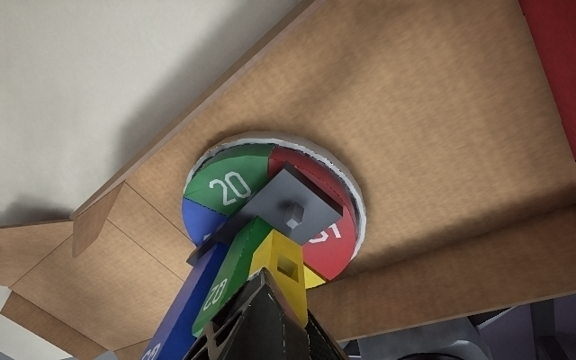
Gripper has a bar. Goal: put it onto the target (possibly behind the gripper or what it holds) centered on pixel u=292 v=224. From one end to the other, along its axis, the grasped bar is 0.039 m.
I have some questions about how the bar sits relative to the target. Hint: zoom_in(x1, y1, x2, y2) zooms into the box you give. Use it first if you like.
zoom_in(200, 190, 350, 340)
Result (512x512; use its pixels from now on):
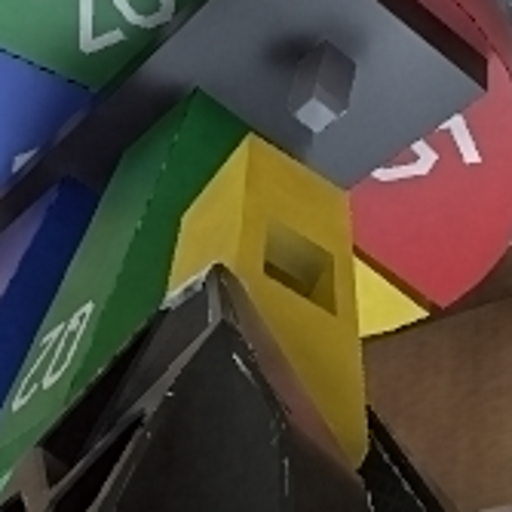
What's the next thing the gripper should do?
Tilt the bar's back end 7° left and 15° away from the camera, pivoting on its leading end. Twist it 5° clockwise, as seen from its back end. Move the bar 3 mm right and 7 mm away from the camera. Then guide it straight on.
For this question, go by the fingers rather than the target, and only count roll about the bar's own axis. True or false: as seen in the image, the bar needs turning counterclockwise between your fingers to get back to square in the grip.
False
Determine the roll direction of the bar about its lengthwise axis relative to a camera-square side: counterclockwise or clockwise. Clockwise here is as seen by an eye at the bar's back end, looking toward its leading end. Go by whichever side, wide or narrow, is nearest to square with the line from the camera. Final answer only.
Clockwise
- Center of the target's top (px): (314, 116)
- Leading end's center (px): (265, 205)
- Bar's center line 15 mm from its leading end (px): (259, 290)
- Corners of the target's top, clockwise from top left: (286, 114), (312, 93), (343, 117), (316, 138)
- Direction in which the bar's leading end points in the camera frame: [0.00, -0.33, 0.94]
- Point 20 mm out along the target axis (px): (287, 224)
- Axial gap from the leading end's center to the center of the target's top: 24 mm
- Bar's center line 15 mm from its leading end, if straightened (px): (235, 314)
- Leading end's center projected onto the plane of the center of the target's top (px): (301, 75)
